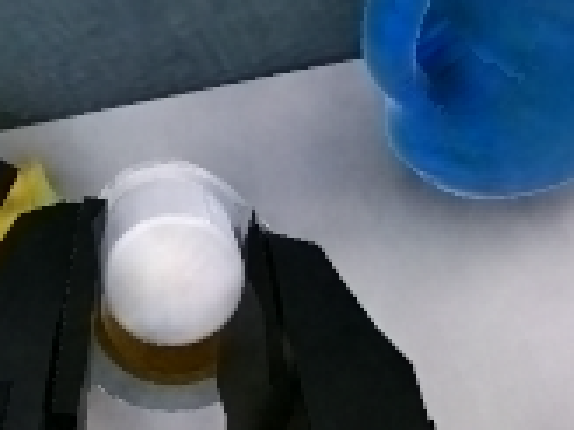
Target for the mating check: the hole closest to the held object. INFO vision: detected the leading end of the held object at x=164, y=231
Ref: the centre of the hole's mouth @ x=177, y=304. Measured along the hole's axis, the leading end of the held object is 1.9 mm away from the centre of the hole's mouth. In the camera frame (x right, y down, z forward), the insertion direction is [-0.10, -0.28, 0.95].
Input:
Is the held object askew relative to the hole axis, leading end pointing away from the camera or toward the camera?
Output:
Toward

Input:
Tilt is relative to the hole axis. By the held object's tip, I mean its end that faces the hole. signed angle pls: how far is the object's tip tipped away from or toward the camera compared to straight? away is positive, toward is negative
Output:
-6°

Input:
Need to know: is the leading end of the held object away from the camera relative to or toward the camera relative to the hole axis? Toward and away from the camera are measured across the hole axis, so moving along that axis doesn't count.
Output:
Toward

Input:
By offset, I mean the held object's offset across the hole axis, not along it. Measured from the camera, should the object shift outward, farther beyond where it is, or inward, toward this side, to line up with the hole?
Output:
Outward
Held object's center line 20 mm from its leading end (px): x=173, y=275
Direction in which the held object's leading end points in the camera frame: [-0.12, -0.38, 0.92]
